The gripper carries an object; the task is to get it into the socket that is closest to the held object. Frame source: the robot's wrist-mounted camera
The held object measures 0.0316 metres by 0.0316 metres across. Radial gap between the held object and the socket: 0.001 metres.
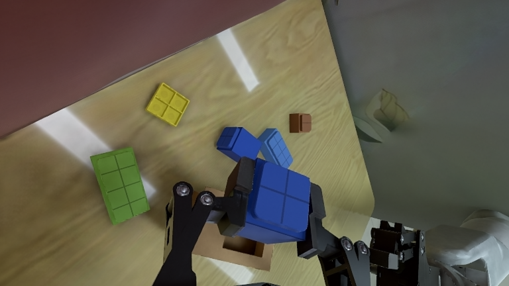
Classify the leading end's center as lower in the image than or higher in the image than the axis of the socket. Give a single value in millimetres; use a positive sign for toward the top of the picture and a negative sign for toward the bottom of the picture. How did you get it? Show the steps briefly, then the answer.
Leading end at x=250, y=210, socket at x=247, y=230
Gap along the axis ≈ 54.2 mm
Pushed straight in, it lands at x=235, y=217
Its miss has a component of 13.0 px toward the top of the picture
Scale that way ≈ 1.27 px/mm
Offset = 13.0 / 1.27 = 10.2 mm
Final answer: 10.2
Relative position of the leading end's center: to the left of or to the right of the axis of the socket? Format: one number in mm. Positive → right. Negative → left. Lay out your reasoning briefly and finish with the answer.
Leading end at x=250, y=210, socket at x=247, y=230
Gap along the axis ≈ 54.2 mm
Pushed straight in, it lands at x=235, y=217
Its miss has a component of 12.2 px left
Scale that way ≈ 1.17 px/mm
Offset = 12.2 / 1.17 = 10.4 mm
Final answer: -10.4
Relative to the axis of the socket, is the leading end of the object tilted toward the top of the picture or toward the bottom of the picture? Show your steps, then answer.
Leading end at x=250, y=210
30 mm back along its center line: x=272, y=200
If it were straight, that would be at x=264, y=203
The difference has a component of 3.7 px toward the top of the picture
At about 2.05 px/mm, that's 3.7 / 2.05 = 1.8 mm
Its tail end leans asin(1.8 / 30) = 3° that way, so its leading end points toward the bottom of the picture
Final answer: Down
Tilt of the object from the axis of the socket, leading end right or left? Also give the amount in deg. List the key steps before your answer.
Leading end at x=250, y=210
30 mm back along its center line: x=272, y=200
If it were straight, that would be at x=264, y=203
The difference has a component of 8.4 px right
At about 1.9 px/mm, that's 8.4 / 1.9 = 4.4 mm
Its tail end leans asin(4.4 / 30) = 8° that way, so its leading end points left
Final answer: 8° left
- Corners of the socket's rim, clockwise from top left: x=233, y=205, x=269, y=215, x=262, y=257, x=222, y=248
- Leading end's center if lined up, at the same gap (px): x=266, y=228
